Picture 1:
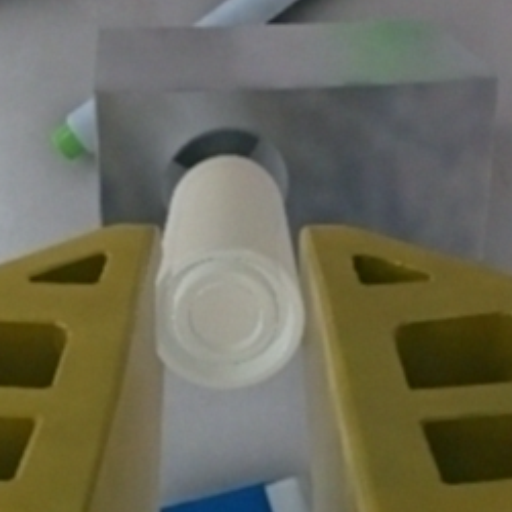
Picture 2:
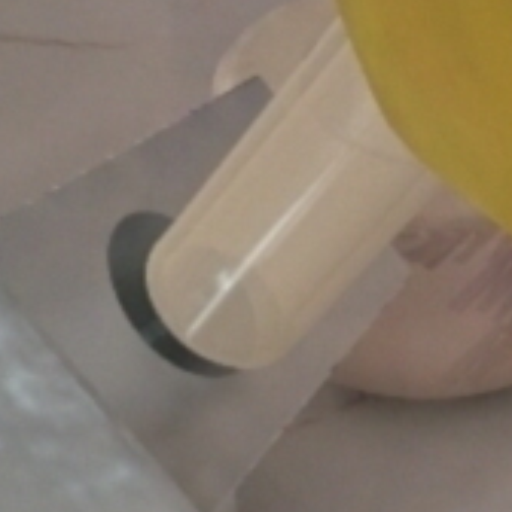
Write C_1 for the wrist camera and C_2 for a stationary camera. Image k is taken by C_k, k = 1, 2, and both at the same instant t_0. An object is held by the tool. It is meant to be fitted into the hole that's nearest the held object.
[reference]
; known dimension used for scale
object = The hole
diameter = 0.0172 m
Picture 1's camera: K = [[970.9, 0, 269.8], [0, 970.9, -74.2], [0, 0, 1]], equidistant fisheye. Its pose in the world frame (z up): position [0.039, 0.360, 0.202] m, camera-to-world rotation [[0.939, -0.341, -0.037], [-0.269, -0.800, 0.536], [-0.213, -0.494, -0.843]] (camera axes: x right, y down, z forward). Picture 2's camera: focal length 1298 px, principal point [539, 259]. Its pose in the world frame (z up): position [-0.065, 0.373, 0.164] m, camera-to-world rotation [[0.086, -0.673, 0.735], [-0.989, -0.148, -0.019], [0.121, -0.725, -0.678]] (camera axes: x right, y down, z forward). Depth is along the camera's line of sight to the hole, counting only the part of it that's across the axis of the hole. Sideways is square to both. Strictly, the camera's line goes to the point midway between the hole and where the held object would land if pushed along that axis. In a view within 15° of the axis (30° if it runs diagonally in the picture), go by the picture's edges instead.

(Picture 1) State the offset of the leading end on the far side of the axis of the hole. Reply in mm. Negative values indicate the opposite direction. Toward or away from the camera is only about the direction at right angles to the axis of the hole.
2.3
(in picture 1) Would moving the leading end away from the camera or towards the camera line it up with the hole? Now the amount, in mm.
2.3 mm towards
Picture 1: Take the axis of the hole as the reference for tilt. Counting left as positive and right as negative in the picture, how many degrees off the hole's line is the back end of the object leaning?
4°
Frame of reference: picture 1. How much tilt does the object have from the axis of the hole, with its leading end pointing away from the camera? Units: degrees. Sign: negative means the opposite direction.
12
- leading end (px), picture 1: [227, 210]
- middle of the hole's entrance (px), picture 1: [225, 186]
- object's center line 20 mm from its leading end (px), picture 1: [226, 254]
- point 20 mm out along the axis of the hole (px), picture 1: [244, 254]
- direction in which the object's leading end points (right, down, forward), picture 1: [-0.04, 0.03, 1.00]
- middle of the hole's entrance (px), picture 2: [185, 293]
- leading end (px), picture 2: [222, 299]
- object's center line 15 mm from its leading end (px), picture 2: [311, 196]
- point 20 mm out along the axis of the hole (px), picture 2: [344, 177]
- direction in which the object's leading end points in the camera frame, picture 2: [-0.62, 0.60, 0.50]
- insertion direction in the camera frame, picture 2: [-0.78, 0.50, 0.38]
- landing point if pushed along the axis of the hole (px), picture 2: [201, 314]
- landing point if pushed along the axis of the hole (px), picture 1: [225, 201]
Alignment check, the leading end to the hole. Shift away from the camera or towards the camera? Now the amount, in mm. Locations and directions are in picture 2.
0.0 mm
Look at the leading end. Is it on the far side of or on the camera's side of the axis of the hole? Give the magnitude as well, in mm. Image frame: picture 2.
0.0 mm
